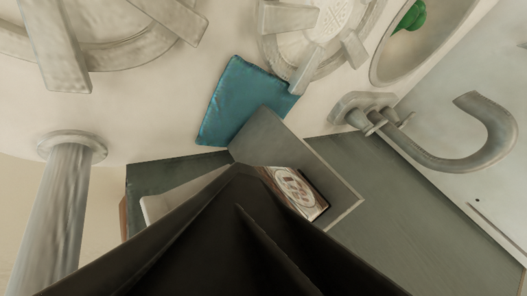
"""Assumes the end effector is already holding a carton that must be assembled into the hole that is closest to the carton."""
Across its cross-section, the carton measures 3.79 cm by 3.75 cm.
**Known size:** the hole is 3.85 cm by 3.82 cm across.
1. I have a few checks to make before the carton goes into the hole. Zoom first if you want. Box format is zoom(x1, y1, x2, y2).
zoom(210, 120, 340, 250)
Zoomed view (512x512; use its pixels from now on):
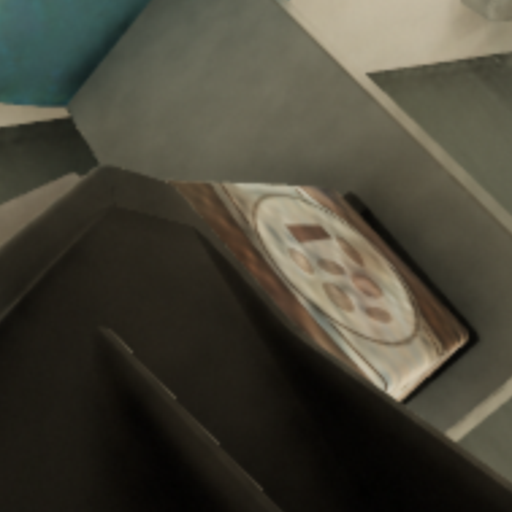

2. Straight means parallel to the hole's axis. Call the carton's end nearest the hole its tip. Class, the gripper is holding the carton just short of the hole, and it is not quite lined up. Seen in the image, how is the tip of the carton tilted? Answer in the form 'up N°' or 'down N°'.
up 7.0°

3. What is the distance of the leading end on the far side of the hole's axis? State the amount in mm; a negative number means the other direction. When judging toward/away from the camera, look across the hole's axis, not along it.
0
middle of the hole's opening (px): (344, 320)
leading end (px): (331, 320)
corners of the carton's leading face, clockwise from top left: (330, 184), (472, 335), (332, 462), (217, 307)
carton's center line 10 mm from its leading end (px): (309, 327)
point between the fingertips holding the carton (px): (46, 289)
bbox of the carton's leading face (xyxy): [217, 184, 472, 462]
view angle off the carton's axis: 25.7 degrees
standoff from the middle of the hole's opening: 7 mm
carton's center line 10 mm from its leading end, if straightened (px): (307, 320)
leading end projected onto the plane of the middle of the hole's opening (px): (345, 319)
